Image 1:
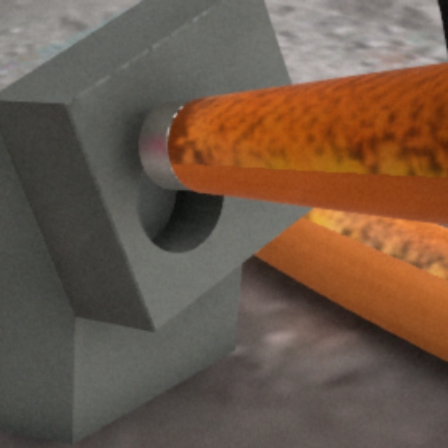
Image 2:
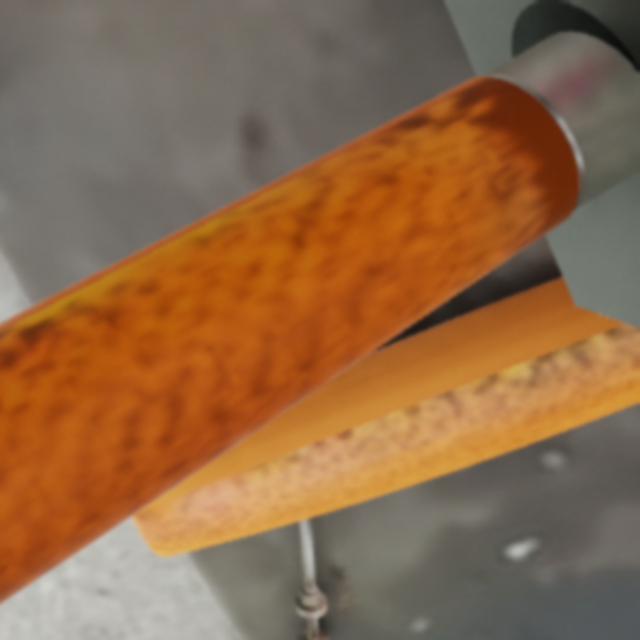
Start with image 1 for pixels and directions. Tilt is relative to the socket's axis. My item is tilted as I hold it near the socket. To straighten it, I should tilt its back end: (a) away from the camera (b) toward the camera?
a
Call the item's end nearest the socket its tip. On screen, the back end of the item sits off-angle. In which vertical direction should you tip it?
Down
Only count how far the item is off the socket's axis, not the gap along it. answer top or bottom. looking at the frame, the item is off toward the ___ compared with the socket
top
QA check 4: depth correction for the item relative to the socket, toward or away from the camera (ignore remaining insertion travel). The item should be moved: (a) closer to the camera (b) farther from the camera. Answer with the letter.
b
